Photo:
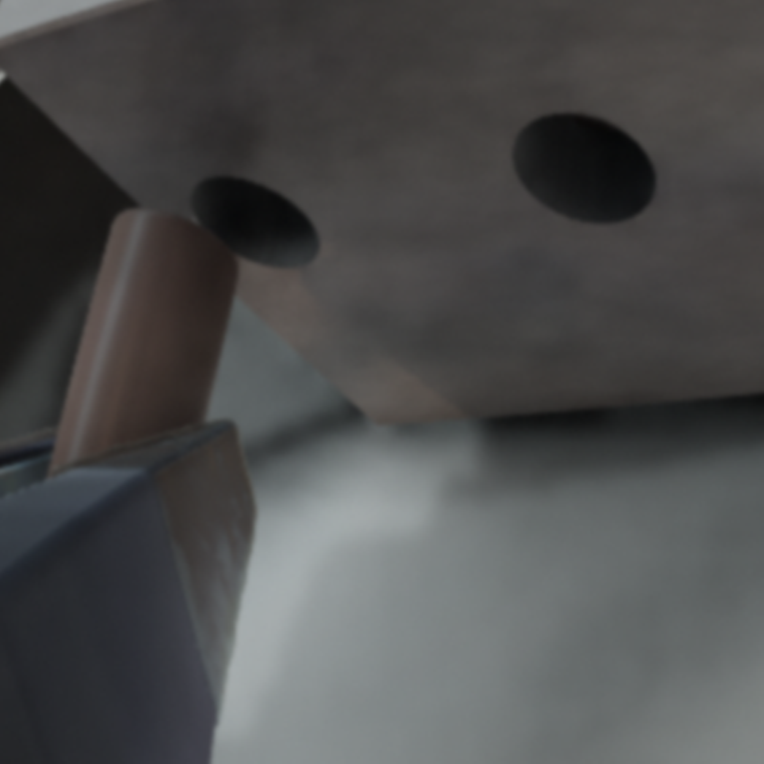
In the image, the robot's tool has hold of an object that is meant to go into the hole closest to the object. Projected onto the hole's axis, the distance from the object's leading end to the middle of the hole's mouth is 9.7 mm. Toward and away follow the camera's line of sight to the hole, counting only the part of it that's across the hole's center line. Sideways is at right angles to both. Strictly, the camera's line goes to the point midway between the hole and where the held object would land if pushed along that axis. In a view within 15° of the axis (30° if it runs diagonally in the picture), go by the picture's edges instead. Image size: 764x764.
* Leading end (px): (178, 245)
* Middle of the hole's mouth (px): (255, 224)
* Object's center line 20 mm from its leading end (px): (135, 425)
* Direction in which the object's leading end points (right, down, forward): [0.09, -0.88, 0.47]
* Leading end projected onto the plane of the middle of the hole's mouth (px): (201, 169)
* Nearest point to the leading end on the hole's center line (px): (235, 298)
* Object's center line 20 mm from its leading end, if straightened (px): (128, 419)
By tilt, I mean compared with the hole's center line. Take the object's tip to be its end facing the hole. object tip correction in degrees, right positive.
2
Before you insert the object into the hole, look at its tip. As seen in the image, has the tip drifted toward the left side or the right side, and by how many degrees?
The left side, 2 degrees
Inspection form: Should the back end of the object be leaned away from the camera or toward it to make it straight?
The back end should be leaned 4° toward the camera.
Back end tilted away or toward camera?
away
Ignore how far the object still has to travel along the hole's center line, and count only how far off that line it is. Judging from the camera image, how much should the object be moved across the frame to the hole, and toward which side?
7.5 mm toward the right
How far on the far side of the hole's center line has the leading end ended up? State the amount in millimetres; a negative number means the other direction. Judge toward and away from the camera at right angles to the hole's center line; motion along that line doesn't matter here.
-7.8
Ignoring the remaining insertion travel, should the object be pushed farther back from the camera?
Yes.
